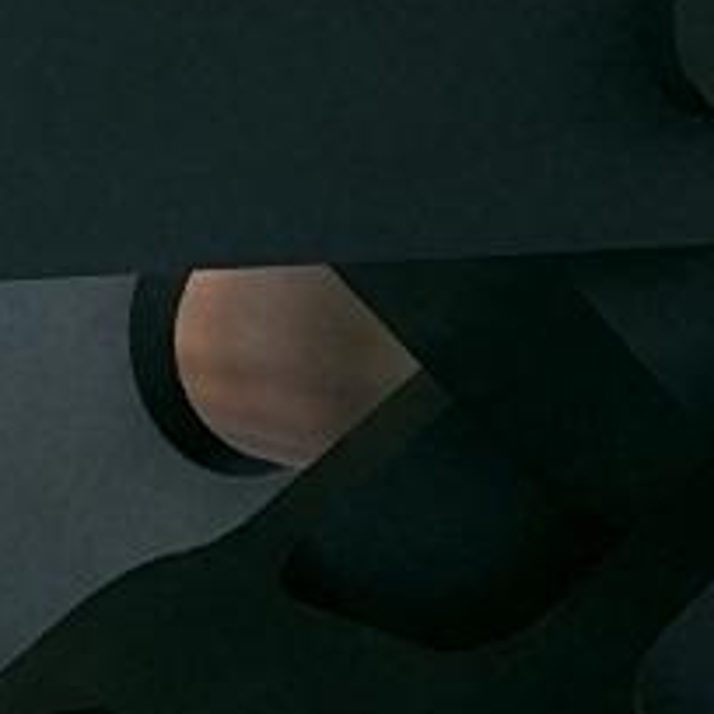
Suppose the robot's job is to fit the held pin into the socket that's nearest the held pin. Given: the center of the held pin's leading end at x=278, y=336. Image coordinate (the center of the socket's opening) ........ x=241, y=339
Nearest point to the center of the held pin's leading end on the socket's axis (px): x=267, y=337

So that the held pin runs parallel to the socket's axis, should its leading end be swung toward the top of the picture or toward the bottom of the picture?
Down

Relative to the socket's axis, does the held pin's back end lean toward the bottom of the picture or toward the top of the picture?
Down

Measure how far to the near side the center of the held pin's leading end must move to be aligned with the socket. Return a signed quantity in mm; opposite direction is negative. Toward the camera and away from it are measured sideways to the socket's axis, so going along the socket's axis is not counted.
2

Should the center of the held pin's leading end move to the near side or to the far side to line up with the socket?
Near side
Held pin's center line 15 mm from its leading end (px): x=346, y=344
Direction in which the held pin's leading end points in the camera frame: [-0.33, 0.03, 0.94]
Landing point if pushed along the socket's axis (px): x=252, y=339
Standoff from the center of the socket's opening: 5 mm

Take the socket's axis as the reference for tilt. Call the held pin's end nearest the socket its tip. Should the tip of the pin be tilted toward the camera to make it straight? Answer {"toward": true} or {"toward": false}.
{"toward": true}

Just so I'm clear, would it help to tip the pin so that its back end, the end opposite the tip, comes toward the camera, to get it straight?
No
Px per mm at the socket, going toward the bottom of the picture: 8.9
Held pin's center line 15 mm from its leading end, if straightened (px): x=370, y=327
